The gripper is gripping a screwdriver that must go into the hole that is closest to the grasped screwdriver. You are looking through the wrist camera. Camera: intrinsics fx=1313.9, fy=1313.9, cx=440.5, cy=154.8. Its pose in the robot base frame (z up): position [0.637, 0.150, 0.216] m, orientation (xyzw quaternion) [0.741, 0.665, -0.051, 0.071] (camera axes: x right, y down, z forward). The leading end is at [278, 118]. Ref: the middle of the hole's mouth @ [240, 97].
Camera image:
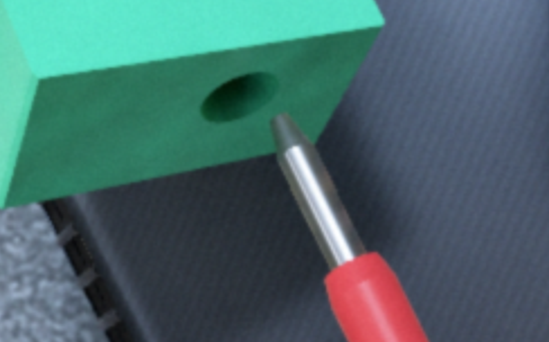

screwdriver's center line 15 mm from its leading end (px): [344, 252]
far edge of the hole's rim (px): [249, 115]
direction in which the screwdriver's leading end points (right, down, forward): [-0.45, -0.85, 0.28]
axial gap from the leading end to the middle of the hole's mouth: 5 mm
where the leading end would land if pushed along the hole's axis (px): [259, 79]
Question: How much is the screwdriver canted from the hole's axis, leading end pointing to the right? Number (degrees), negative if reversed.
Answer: -0.1
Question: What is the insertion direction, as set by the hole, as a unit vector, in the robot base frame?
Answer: [-0.85, -0.41, -0.32]
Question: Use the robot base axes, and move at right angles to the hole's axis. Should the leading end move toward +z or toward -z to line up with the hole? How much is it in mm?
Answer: 1 mm -z
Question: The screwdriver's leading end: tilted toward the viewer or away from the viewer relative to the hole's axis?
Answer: toward
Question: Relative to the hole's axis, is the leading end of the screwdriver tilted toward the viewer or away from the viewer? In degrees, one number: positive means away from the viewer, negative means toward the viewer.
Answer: -5.2
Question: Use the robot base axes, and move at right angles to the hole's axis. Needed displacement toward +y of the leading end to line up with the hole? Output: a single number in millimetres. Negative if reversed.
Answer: -2
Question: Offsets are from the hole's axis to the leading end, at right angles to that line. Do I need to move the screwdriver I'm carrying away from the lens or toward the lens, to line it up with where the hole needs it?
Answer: I need to move it away from the lens.
